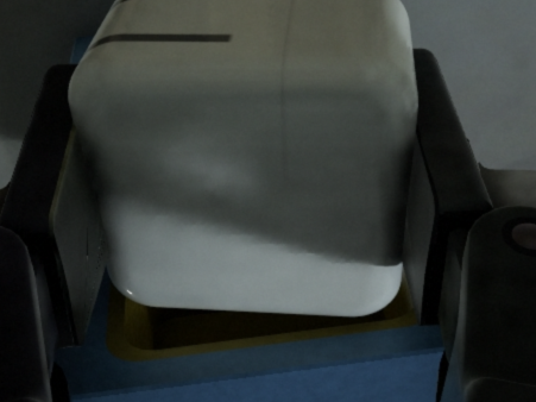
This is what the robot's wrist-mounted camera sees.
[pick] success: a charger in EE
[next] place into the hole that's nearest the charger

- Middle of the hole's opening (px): [263, 265]
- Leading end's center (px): [260, 259]
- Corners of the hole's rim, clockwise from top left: [129, 224], [378, 192], [423, 315], [122, 354]
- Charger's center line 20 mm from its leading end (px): [254, 164]
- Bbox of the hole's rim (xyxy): [122, 192, 423, 354]
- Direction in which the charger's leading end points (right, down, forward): [0.05, 0.80, 0.60]
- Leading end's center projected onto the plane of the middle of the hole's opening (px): [261, 272]
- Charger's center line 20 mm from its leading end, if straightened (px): [249, 164]
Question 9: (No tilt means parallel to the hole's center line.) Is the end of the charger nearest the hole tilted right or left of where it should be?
left
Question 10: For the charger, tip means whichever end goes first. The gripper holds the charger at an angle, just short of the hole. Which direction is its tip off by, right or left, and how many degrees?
Left, 2 degrees
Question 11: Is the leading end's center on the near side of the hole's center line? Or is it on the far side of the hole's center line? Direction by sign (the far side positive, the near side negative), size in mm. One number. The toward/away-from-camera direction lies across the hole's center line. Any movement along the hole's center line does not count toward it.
-1.7
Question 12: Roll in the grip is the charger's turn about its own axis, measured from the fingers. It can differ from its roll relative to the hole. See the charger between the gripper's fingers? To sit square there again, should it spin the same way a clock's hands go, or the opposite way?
It should spin the opposite way to a clock's hands, by 8°.
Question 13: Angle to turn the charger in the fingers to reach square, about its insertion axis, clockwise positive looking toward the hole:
-8°
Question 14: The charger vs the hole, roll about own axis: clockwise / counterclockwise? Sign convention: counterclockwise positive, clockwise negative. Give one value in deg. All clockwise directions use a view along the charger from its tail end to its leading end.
-12
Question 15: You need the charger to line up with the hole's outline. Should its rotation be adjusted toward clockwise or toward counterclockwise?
It should be adjusted toward counterclockwise.
